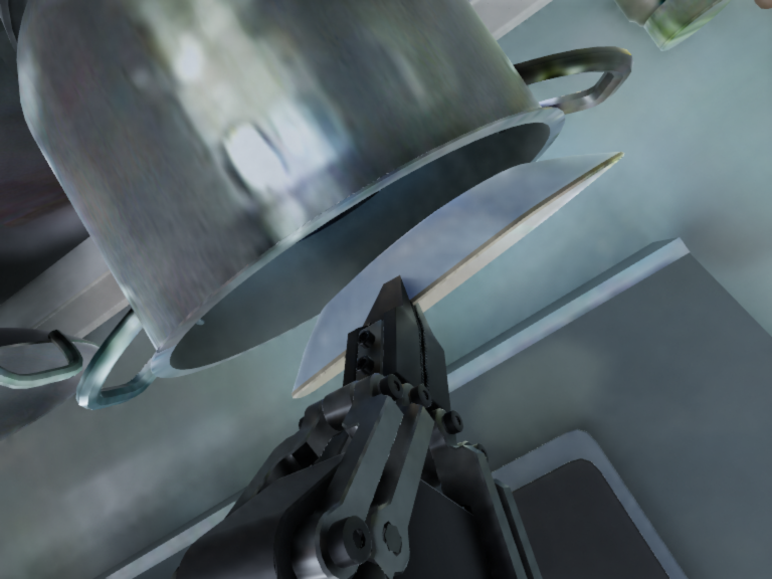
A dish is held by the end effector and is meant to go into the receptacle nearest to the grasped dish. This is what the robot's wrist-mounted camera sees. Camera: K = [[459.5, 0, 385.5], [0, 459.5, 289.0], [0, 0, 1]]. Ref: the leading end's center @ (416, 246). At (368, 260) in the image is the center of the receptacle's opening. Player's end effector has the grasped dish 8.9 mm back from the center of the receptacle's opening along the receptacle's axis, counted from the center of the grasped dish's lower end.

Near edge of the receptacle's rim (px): (323, 224)
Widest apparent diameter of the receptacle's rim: 446 px
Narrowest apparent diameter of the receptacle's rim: 75 px
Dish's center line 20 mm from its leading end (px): (437, 274)
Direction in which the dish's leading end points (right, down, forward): [-0.59, -0.80, 0.11]
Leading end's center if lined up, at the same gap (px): (376, 273)
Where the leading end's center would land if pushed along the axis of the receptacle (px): (408, 233)
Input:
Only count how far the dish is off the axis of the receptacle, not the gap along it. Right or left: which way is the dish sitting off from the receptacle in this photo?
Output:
right
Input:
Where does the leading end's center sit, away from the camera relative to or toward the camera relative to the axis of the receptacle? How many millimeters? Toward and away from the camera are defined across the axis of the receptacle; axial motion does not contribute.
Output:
Unclear from this view: probably between 15.0 mm toward and 1.0 mm away. A closer look or another angle would help.
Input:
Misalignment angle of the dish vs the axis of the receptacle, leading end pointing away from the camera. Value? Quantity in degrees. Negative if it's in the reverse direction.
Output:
2
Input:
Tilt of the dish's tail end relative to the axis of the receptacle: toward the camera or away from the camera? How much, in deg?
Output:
2° toward
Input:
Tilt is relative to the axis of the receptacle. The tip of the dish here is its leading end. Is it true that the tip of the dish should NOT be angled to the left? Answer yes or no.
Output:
yes
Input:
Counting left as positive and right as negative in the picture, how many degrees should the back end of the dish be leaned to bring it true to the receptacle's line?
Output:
4°
